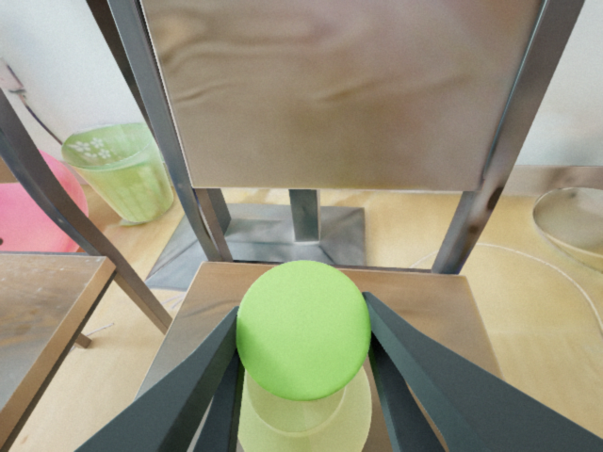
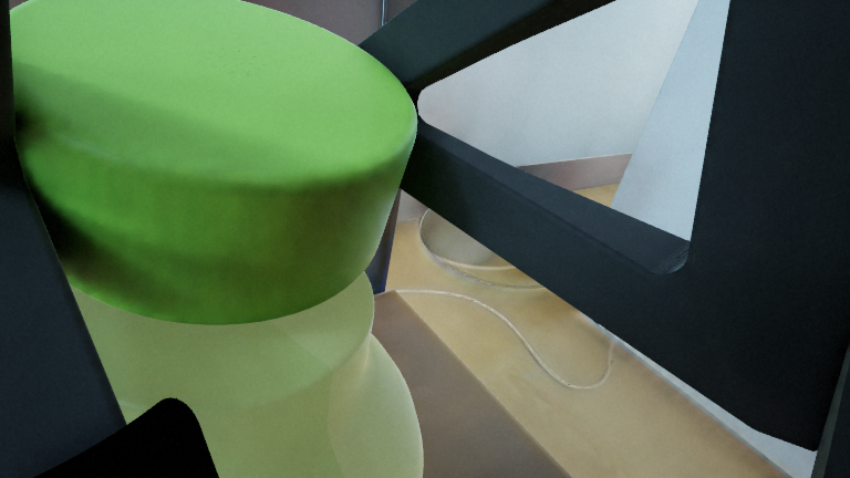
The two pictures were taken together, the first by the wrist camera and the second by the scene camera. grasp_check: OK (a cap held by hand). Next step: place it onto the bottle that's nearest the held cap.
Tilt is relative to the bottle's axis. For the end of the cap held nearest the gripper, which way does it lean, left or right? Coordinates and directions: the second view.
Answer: right
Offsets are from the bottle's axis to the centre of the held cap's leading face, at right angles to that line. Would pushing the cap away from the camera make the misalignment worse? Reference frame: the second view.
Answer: Yes
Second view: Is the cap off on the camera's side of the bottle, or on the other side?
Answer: the other side
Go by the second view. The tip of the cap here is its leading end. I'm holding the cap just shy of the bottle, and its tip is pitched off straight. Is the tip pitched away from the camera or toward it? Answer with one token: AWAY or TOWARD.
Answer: AWAY
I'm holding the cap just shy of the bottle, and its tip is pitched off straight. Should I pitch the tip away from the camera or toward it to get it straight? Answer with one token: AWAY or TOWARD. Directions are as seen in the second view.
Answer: TOWARD
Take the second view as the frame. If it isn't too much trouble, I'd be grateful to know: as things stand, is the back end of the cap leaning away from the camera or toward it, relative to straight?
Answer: Toward
